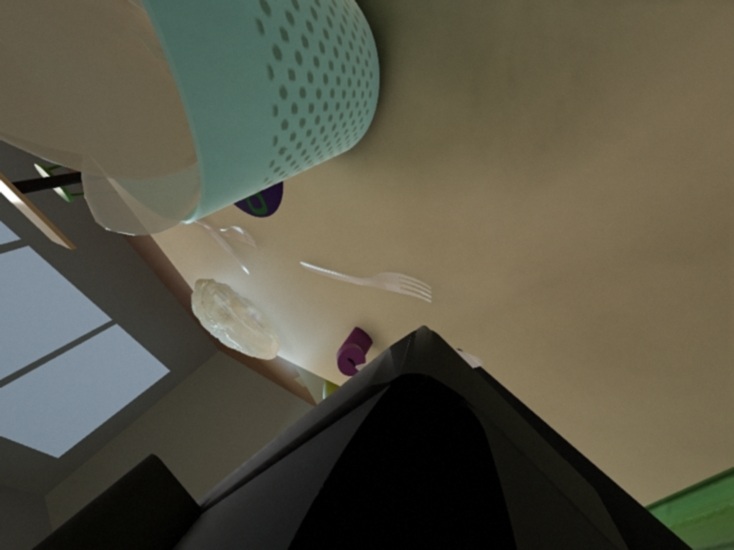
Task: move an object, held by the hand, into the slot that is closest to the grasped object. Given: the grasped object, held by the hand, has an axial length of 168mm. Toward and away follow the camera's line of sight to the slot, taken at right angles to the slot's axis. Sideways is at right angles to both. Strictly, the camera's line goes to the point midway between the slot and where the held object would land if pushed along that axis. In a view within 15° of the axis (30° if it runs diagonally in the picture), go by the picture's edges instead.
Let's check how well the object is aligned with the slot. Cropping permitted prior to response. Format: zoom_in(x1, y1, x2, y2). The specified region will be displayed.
zoom_in(310, 330, 410, 430)
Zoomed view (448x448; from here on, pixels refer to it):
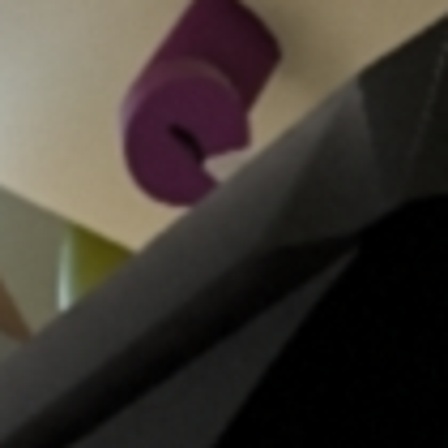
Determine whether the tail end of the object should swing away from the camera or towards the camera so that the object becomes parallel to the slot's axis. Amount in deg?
Can't tell exactly from this view: somewhere between 2.0 deg towards and 34.0 deg away. I'd look again from closer, or from another side.
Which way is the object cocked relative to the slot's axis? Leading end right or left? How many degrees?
Hard to tell from this view: somewhere between 40.0 deg left and 6.0 deg left. A closer look or another angle would help.
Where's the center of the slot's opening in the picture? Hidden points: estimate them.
(188, 142)
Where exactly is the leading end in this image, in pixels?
(218, 179)
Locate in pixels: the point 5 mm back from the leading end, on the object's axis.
(222, 178)
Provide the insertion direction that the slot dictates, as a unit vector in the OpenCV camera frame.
[-0.21, 0.02, 0.98]
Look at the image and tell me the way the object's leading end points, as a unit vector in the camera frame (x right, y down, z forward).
[-0.24, 0.42, 0.87]
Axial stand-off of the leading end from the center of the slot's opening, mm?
Hard to tell from this far: roughly 2 to 28 mm. A closer look would help.
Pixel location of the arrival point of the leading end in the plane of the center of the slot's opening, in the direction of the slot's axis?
(201, 141)
